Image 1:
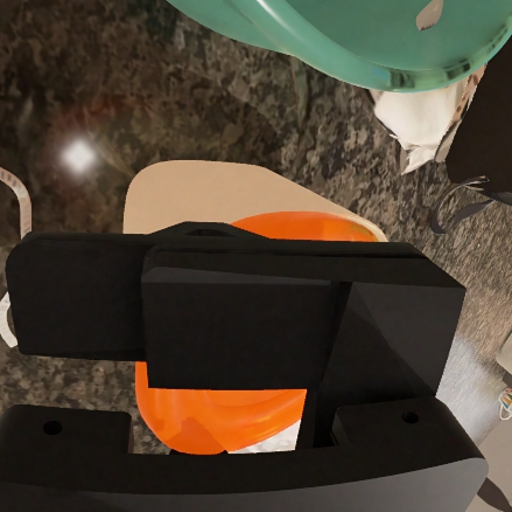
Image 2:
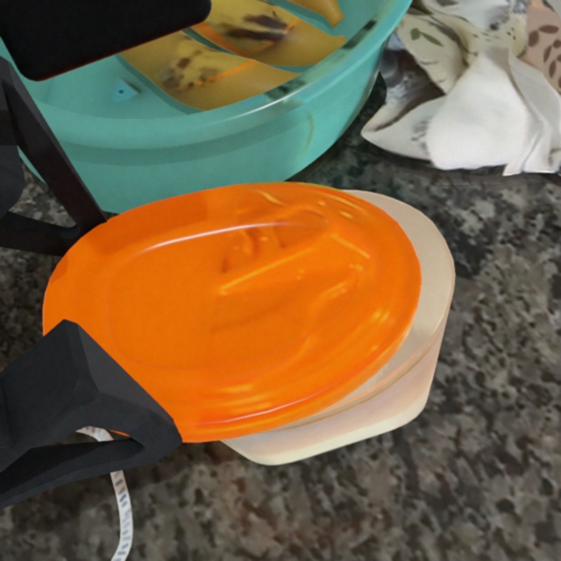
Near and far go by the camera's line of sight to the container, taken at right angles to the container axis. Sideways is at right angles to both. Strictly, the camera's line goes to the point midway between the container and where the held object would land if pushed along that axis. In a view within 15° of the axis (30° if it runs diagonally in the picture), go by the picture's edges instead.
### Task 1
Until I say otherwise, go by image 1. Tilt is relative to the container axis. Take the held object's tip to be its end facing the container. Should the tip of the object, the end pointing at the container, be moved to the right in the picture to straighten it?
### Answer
Yes
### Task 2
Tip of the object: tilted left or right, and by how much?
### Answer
Left by 12°
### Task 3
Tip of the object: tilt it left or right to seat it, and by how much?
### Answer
Right by 12°
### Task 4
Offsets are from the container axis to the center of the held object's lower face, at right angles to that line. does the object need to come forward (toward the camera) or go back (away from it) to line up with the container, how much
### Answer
back, 14.0 mm
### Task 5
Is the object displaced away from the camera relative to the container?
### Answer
No
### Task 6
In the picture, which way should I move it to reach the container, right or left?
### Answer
right
